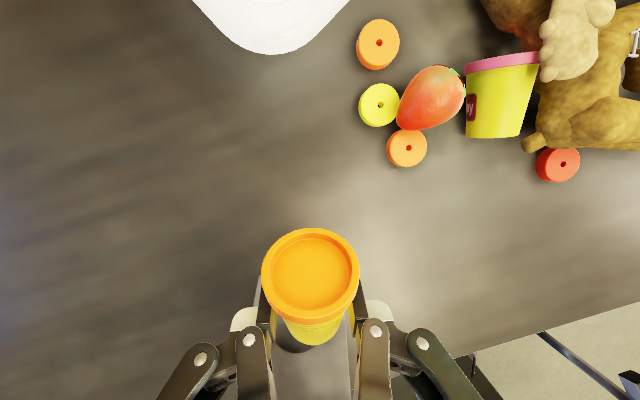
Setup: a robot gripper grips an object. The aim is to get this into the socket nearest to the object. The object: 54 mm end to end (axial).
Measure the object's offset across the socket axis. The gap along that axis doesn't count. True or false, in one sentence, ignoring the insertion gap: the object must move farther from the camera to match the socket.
True, it must move farther from the camera.
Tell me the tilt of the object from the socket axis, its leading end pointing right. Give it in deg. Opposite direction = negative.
0
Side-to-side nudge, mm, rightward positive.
-10.8 mm
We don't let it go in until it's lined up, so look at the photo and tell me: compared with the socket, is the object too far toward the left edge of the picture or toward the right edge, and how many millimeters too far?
Toward the right edge, 10.8 mm
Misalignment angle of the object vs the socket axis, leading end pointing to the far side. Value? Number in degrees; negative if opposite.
-5
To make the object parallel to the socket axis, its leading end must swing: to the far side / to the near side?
Far side
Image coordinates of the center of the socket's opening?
[298, 317]
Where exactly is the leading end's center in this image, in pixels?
[313, 312]
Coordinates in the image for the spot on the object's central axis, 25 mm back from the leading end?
[312, 293]
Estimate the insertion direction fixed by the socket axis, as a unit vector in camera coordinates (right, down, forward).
[-0.01, 0.70, 0.71]
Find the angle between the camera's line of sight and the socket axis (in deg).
18
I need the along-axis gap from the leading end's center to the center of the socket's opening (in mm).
18.8
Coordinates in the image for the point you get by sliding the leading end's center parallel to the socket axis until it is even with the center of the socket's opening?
[313, 321]
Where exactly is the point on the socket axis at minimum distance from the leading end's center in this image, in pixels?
[296, 308]
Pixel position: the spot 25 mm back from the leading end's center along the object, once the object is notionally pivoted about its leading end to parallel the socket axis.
[312, 297]
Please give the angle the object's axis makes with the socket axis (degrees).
5
